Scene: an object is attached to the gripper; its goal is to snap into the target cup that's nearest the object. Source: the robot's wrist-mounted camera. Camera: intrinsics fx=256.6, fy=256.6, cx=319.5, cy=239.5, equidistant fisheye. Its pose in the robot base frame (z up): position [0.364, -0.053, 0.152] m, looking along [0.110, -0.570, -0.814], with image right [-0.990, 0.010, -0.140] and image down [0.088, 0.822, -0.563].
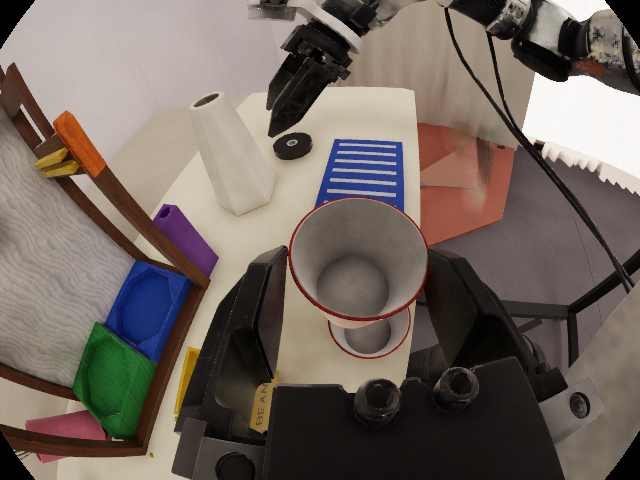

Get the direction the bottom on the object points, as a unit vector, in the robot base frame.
[0.11, -0.03, -0.99]
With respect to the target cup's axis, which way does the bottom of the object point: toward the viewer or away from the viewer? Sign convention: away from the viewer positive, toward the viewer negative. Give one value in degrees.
1
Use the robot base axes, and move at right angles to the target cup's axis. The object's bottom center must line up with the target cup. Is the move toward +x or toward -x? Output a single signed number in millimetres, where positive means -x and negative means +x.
10.7
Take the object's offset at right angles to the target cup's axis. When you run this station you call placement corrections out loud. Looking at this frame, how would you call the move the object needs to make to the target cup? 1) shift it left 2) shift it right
2
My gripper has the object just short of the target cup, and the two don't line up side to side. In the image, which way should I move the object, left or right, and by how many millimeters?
Right, 11.0 mm
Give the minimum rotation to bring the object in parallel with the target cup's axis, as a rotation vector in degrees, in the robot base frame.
[2, 6, 0]
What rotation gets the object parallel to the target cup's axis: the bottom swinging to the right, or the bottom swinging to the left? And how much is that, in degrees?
right, 6°
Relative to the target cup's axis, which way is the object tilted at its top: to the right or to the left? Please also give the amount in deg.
right, 6°
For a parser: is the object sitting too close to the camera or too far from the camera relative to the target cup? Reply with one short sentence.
It is too far from the camera.
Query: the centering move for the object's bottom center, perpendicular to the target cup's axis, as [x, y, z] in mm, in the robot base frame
[-10.7, 3.5, 0.0]
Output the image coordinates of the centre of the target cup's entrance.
(369, 317)
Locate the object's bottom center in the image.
(351, 297)
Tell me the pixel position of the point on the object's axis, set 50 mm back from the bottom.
(361, 249)
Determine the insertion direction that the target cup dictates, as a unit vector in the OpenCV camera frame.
[0.14, 0.56, 0.81]
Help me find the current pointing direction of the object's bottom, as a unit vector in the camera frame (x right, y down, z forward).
[0.03, 0.55, 0.84]
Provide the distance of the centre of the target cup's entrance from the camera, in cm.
16.7 cm
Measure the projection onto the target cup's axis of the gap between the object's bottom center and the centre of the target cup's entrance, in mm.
29.9 mm
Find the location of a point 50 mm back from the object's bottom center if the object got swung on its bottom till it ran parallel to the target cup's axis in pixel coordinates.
(346, 247)
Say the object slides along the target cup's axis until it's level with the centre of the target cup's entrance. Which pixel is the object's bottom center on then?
(352, 314)
